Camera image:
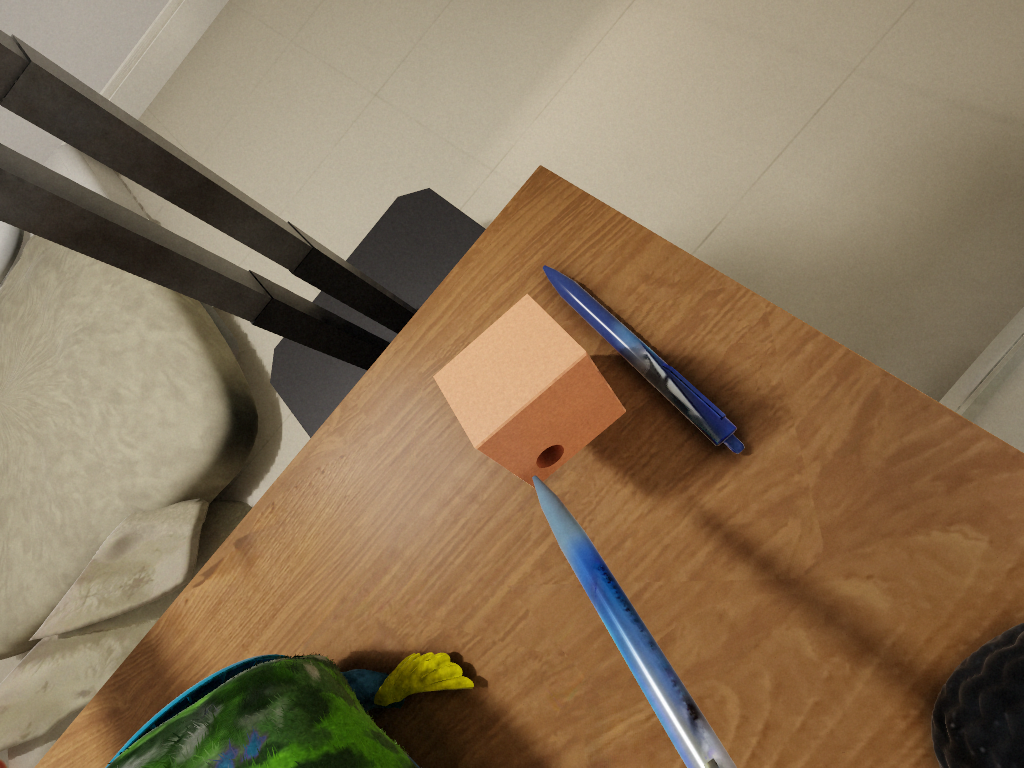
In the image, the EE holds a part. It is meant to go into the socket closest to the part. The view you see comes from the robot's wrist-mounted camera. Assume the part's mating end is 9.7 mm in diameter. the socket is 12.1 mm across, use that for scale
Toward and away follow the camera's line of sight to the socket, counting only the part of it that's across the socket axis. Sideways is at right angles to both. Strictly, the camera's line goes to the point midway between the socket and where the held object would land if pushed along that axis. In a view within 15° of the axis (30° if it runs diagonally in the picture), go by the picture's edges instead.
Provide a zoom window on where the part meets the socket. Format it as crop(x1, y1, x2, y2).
crop(450, 420, 590, 560)
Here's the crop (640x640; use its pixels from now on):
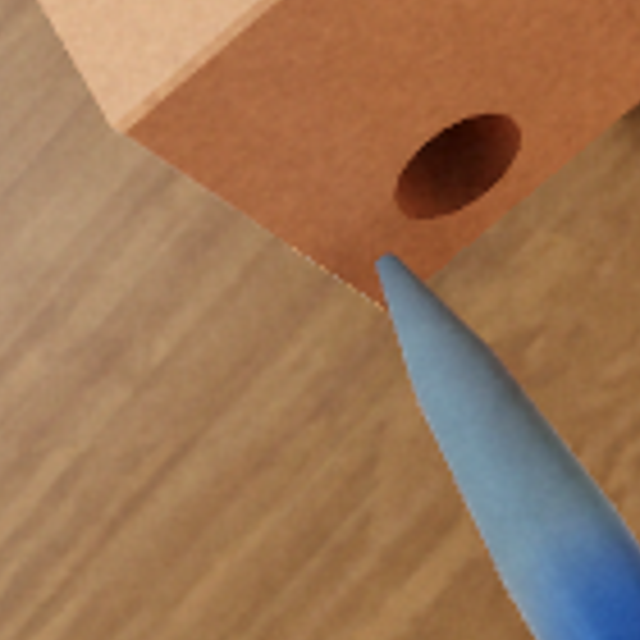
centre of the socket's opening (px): x=458, y=167
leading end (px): x=386, y=262
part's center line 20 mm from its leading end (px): x=499, y=447
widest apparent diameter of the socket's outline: 147 px
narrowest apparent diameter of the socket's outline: 77 px
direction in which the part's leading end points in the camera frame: [-0.39, -0.55, 0.74]
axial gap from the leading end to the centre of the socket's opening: 3 mm
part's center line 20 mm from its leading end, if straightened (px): x=515, y=454
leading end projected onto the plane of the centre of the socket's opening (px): x=371, y=238
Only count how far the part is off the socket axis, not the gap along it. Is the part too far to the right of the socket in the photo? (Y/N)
N
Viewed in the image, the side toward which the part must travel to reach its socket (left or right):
Right
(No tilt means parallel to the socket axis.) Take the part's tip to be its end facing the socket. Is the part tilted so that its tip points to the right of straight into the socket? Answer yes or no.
yes
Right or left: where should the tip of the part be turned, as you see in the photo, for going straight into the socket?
left
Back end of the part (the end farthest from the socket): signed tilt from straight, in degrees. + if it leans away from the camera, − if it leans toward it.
-6.9°
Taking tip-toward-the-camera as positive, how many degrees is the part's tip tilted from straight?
-6.9 degrees
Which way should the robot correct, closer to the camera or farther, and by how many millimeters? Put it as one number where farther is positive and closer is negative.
-1 mm
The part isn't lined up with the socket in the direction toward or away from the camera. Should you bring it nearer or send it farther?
Nearer
